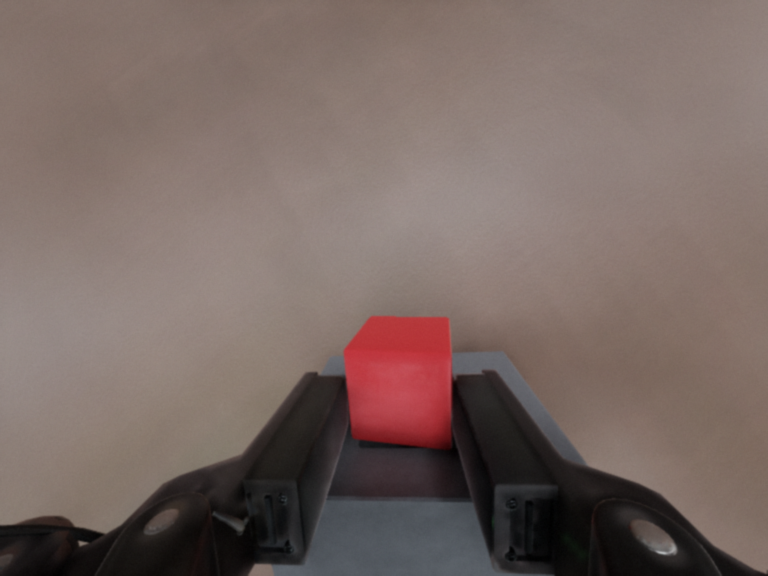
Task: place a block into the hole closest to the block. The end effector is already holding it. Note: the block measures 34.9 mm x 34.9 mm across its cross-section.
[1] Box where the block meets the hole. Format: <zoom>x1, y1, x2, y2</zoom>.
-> <zoom>310, 280, 510, 480</zoom>
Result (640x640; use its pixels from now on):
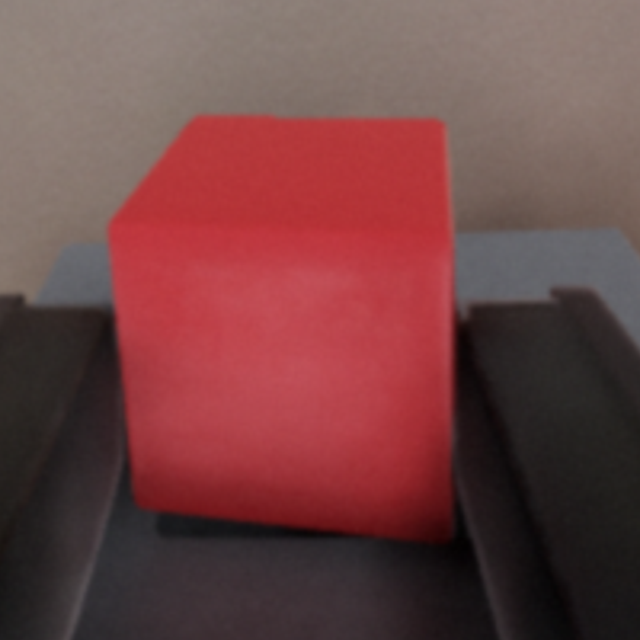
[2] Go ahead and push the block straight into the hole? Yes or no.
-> No. Tilt the block's back end 2 deg toward the viewer, pivoting on its leading end. Roll it 8 deg anticlockwise, as seen from its back end. Move the block 1.8 mm to the right and 2.3 mm away from the viewer. Then guide it straight in.
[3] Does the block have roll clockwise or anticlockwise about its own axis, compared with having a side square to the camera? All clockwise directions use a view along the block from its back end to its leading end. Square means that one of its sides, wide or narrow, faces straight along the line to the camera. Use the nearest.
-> Clockwise
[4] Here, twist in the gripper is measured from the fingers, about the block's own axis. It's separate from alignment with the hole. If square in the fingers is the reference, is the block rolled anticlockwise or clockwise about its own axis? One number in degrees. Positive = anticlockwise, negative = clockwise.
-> -8
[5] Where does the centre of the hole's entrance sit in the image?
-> [321, 416]
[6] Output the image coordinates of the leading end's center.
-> [308, 423]
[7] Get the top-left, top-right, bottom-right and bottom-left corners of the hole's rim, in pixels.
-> [193, 331], [446, 326], [505, 537], [153, 538]
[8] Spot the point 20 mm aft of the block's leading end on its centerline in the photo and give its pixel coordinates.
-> [301, 278]
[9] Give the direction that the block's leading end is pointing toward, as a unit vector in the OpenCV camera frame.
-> [0.06, 0.98, 0.21]
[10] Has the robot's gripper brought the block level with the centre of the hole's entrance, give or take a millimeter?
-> Yes
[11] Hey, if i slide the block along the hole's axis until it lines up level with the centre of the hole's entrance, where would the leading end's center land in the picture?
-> [308, 429]
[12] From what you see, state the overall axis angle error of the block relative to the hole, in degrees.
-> 2
